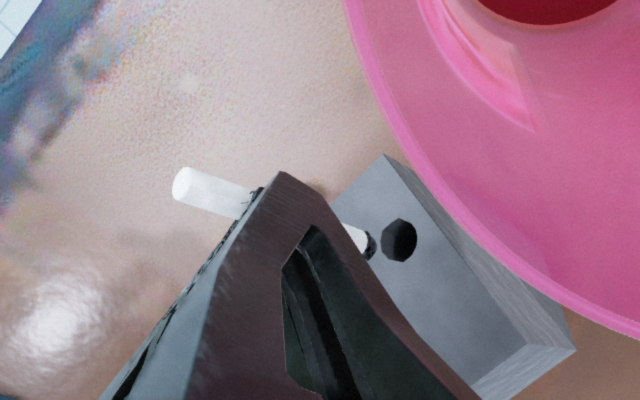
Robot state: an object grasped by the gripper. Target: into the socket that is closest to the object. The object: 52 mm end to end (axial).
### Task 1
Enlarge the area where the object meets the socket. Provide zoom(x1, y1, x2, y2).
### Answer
zoom(350, 200, 480, 330)
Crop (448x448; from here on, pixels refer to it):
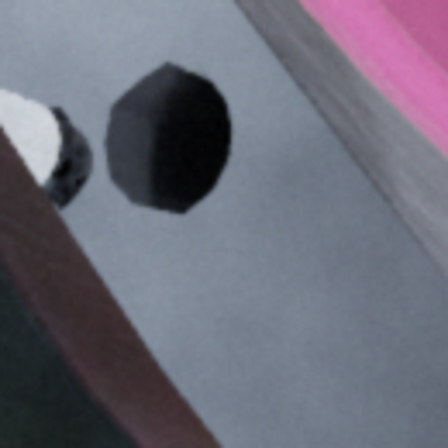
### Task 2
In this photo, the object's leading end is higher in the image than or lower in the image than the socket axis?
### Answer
Lower
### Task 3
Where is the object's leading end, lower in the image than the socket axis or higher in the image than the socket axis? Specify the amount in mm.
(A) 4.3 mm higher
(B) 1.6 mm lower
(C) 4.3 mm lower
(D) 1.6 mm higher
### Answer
C
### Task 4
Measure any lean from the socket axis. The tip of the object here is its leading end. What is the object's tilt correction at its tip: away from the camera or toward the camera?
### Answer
The tip needs 14.2° away from the camera.
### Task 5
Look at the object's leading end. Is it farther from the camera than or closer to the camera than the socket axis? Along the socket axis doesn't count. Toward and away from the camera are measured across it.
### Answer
Closer
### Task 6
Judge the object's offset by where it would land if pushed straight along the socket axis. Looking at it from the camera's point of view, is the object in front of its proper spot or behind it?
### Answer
front
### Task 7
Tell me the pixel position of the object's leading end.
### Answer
(79, 169)
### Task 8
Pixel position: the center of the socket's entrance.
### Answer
(170, 138)
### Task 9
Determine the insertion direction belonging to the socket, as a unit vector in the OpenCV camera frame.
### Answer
[0.57, 0.23, 0.79]
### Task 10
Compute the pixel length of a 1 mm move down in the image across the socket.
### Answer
13.2
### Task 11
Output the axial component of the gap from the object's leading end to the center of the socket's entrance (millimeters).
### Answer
16.0
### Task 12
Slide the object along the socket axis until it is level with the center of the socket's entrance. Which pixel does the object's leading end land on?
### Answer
(187, 204)
